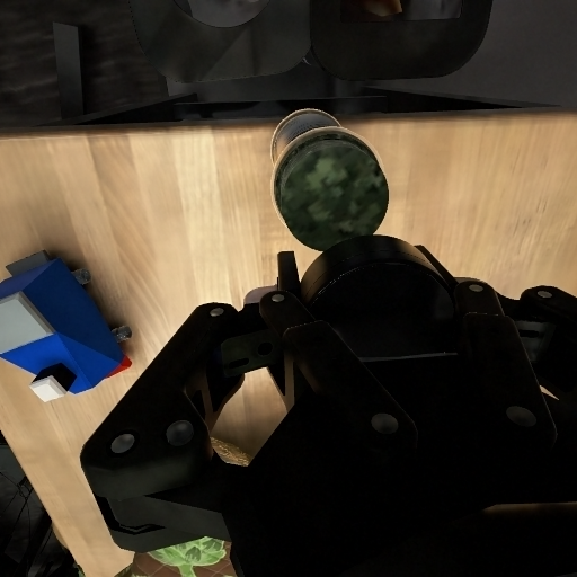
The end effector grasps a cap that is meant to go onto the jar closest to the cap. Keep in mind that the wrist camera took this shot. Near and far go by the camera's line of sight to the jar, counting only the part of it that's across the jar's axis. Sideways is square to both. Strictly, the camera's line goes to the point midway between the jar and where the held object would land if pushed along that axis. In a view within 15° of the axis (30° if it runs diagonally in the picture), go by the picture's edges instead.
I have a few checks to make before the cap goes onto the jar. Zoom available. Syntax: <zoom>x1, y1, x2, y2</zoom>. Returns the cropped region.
<zoom>170, 80, 490, 400</zoom>
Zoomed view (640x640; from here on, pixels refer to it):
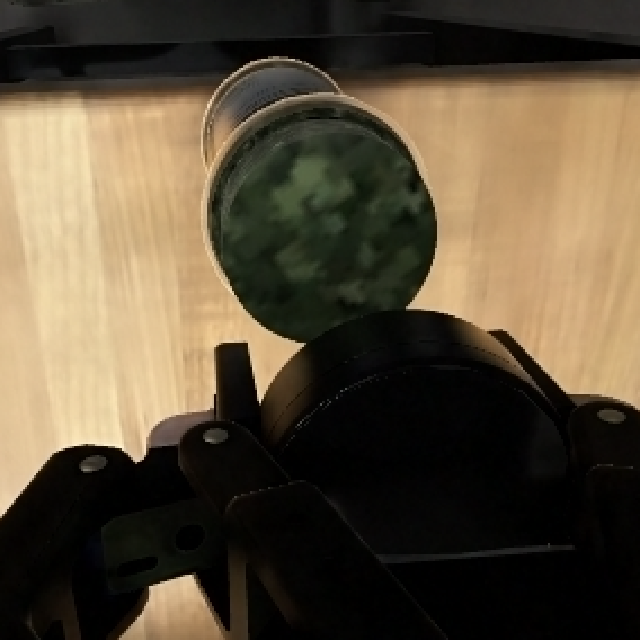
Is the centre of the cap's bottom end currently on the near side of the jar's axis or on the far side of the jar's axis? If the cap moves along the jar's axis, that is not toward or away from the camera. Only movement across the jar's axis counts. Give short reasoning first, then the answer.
Leading end at (391, 439), jar at (330, 246)
Gap along the axis ≈ 27.3 mm
Pushed straight on, it lands at (363, 372)
Its miss has a component of 128.4 px to the far side
Scale that way ≈ 4.57 px/mm
Offset = 128.4 / 4.57 = 28.1 mm
Answer: far side
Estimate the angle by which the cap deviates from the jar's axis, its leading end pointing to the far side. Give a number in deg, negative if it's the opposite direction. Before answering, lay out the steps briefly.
If it were straight, the cap would be seen about 34° from end-on
It's seen about 33° from end-on
Its back end leans 34 - 33 = 1° to the near side, so its leading end points to the far side
Answer: 1
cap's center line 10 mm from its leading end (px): (403, 470)
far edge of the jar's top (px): (369, 335)
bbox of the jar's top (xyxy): [222, 132, 437, 345]
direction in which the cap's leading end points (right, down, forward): [-0.04, -0.49, 0.87]
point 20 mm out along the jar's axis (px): (347, 280)
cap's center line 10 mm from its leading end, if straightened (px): (404, 470)
